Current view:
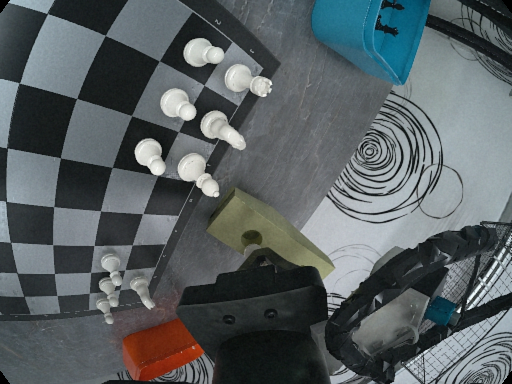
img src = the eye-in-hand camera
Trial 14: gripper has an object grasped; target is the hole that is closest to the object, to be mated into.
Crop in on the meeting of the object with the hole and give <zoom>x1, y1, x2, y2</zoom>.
<zoom>200, 210, 300, 310</zoom>
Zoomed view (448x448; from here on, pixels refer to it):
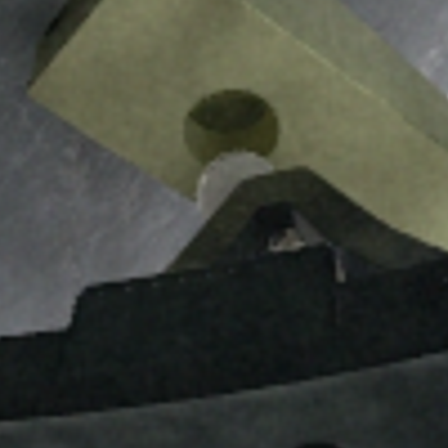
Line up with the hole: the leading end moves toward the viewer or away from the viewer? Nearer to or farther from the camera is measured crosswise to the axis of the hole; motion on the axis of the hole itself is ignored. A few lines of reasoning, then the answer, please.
Leading end at (231, 187), hole at (231, 131)
Gap along the axis ≈ 6.4 mm
Pushed straight in, it lands at (229, 171)
Its miss has a component of 39.0 px away from the viewer
Scale that way ≈ 3.81 px/mm
Offset = 39.0 / 3.81 = 10.2 mm
=> toward
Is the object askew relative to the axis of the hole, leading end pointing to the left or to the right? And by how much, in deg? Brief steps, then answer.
Leading end at (231, 187)
20 mm back along its center line: (279, 222)
If it were straight, that would be at (237, 243)
The difference has a component of 44.3 px to the right
At about 5.03 px/mm, that's 44.3 / 5.03 = 8.8 mm
Its tail end leans asin(8.8 / 20) = 26° that way, so its leading end points to the left
=> left, 26 degrees
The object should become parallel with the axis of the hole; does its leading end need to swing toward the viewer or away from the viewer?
toward
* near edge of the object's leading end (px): (225, 151)
